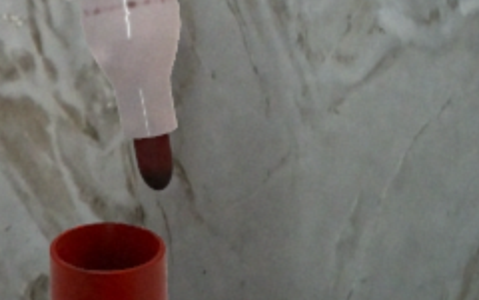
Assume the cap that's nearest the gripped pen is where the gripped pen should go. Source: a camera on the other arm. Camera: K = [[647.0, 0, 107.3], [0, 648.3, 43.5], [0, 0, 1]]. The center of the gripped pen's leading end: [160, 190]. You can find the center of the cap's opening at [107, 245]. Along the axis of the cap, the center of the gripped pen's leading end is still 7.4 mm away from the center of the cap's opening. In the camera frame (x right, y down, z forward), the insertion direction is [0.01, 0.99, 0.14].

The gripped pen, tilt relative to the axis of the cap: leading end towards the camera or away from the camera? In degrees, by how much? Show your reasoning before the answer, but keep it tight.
If it were straight, the gripped pen would be seen about 69° from end-on
It's seen about 74° from end-on
Its tail end leans 74 - 69 = 5° away from the camera, so its leading end points towards the camera
Final answer: Towards, 5°

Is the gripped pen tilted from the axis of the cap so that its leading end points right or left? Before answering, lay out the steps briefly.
Leading end at [160, 190]
20 mm back along its center line: [134, 41]
If it were straight, that would be at [159, 40]
The difference has a component of 24.8 px left
At about 7.75 px/mm, that's 24.8 / 7.75 = 3.2 mm
Its tail end leans asin(3.2 / 20) = 9° that way, so its leading end points right
Final answer: Right

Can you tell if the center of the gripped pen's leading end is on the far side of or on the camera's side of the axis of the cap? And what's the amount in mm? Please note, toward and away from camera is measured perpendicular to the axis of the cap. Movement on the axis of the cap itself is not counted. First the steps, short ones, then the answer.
Leading end at [160, 190], cap at [107, 245]
Gap along the axis ≈ 7.4 mm
Pushed straight in, it lands at [160, 243]
Its miss has a component of 2.4 px away from the camera
Scale that way ≈ 3.36 px/mm
Offset = 2.4 / 3.36 = 0.7 mm
Final answer: Far side, 0.7 mm

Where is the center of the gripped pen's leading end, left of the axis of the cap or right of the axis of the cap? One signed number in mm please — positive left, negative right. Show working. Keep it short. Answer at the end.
Leading end at [160, 190], cap at [107, 245]
Gap along the axis ≈ 7.4 mm
Pushed straight in, it lands at [160, 243]
Its miss has a component of 52.7 px right
Scale that way ≈ 7.5 px/mm
Offset = 52.7 / 7.5 = 7.0 mm
Final answer: -7.0
